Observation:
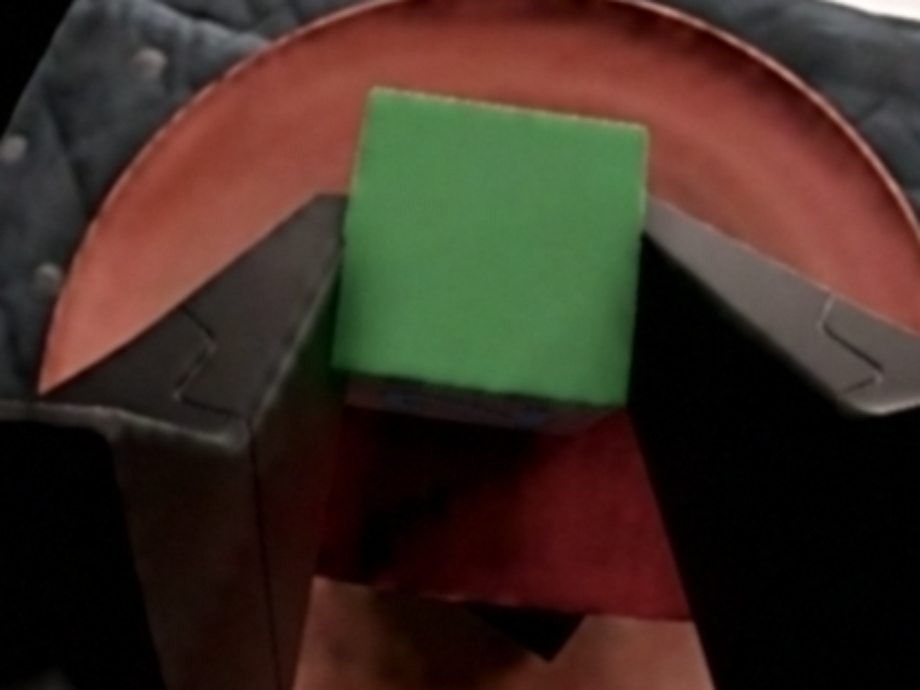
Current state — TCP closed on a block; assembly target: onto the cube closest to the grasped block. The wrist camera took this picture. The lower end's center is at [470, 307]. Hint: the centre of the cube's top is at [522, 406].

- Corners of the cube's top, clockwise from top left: [359, 201], [731, 237], [703, 624], [287, 573]
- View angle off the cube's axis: 10.8°
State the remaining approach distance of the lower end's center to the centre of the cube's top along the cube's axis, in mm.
Hard to tell from nearly end-on: probably 0 to 7 mm. A side view would settle it.
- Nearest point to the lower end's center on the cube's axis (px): [523, 398]
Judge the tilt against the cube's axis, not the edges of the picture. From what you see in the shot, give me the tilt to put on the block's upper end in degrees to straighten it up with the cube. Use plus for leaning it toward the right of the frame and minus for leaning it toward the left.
-6.6°
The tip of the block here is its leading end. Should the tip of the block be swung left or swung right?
It should be swung right.
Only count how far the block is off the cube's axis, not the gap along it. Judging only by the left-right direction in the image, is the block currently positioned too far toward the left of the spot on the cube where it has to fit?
Yes
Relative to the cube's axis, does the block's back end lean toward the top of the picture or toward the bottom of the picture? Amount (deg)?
3.9° down
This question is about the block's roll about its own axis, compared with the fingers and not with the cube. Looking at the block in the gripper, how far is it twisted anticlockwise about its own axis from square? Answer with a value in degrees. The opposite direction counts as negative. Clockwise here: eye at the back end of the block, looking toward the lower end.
-9.1
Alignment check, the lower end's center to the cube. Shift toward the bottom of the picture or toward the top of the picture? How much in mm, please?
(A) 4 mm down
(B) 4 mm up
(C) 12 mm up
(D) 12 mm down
D
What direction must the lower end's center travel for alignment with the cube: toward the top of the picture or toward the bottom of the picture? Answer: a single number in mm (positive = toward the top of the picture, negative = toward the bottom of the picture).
-12
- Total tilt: 7.7°
